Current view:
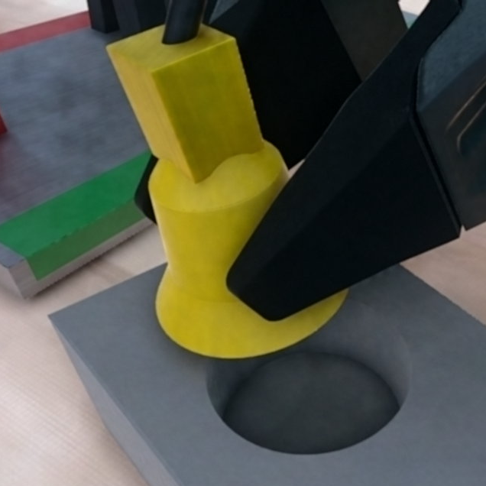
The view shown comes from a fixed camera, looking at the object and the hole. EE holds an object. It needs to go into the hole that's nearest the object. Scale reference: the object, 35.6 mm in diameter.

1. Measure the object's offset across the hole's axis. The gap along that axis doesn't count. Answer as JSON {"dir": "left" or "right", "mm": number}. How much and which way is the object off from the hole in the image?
{"dir": "left", "mm": 9}

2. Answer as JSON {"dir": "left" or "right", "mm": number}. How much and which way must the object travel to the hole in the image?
{"dir": "right", "mm": 9}

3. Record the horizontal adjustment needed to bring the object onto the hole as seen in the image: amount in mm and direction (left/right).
9 mm right

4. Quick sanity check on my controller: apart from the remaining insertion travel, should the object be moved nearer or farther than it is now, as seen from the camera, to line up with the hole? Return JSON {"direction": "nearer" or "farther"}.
{"direction": "nearer"}

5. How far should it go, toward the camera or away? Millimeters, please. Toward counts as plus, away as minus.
+14 mm

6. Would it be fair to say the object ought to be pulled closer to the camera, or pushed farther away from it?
pulled

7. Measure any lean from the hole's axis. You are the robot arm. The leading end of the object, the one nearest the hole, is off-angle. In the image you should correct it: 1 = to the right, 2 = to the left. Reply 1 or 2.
2

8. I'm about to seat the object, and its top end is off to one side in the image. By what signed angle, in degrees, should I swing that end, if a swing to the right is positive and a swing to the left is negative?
9°
